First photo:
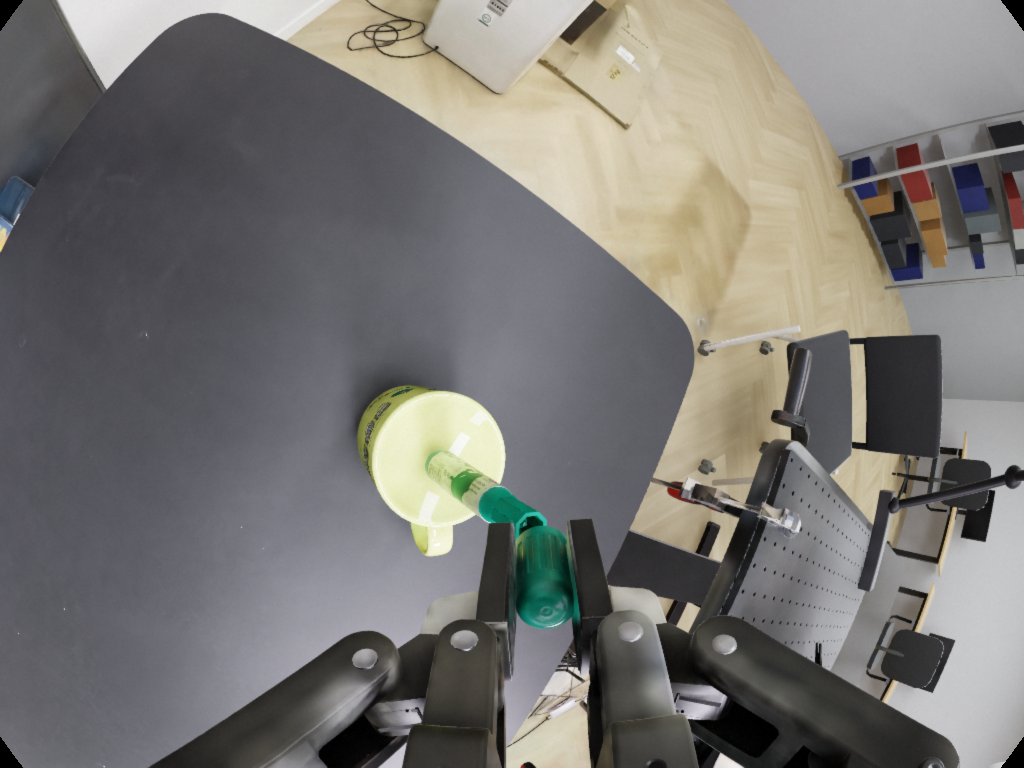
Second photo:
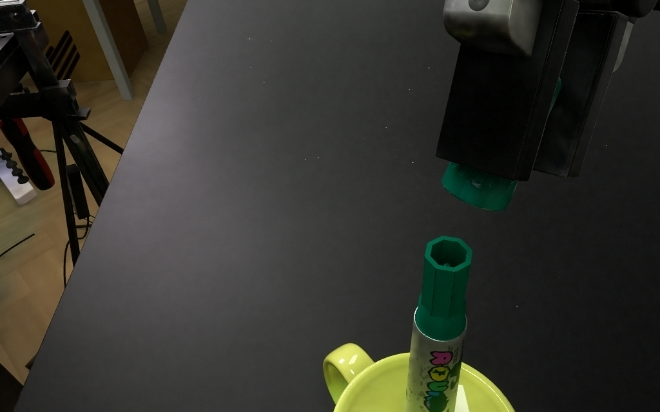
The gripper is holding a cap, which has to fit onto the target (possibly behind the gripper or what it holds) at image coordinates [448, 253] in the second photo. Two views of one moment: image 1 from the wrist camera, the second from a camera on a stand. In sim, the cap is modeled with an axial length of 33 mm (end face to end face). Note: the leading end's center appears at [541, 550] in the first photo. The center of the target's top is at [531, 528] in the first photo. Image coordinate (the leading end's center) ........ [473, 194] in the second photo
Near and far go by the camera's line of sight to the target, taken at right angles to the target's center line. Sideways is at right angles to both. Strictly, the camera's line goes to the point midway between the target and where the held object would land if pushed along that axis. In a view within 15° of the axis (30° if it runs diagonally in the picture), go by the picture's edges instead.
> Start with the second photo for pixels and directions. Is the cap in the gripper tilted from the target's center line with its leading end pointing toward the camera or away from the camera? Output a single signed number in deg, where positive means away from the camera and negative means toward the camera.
-22
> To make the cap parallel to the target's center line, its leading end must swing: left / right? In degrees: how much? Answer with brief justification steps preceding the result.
Leading end at [473, 194]
10 mm back along its center line: [490, 158]
If it were straight, that would be at [478, 162]
The difference has a component of 11.5 px right
At about 4.35 px/mm, that's 11.5 / 4.35 = 2.6 mm
Its back end leans asin(2.6 / 10) = 15° that way, so its leading end points left
So: Right, 15°
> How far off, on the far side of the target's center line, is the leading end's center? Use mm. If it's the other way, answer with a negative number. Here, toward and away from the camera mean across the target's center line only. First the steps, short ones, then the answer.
The second photo: leading end at [473, 194], target at [448, 253]
The first photo: leading end at [541, 550], target at [531, 528]
Let g be the gap along the axis, d the offset away from the second photo's camera, and s the offset to the right in the second photo
s ≈ 4.1 mm
In the second photo it looks 15.5 mm out along the axis: 0.66 g + 0.75 d - 0.02 s = 15.5
In the first photo it looks 3.8 mm across the axis (down is positive): 0.99 d - 0.14 s = 3.8
Solving: g = 18.6 mm, d = 4.4 mm
So: +4.4
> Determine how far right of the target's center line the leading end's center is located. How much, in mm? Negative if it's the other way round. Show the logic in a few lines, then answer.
Leading end at [473, 194], target at [448, 253]
Gap along the axis ≈ 18.5 mm
Pushed straight on, it lands at [465, 243]
Its miss has a component of 15.6 px right
Scale that way ≈ 3.78 px/mm
Offset = 15.6 / 3.78 = 4.1 mm
So: +4.1
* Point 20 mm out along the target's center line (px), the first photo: [561, 548]
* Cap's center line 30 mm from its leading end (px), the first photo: [546, 603]
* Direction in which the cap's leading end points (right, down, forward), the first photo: [0.03, -0.08, 1.00]
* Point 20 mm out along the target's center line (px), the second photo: [455, 199]
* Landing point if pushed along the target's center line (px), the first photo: [515, 531]
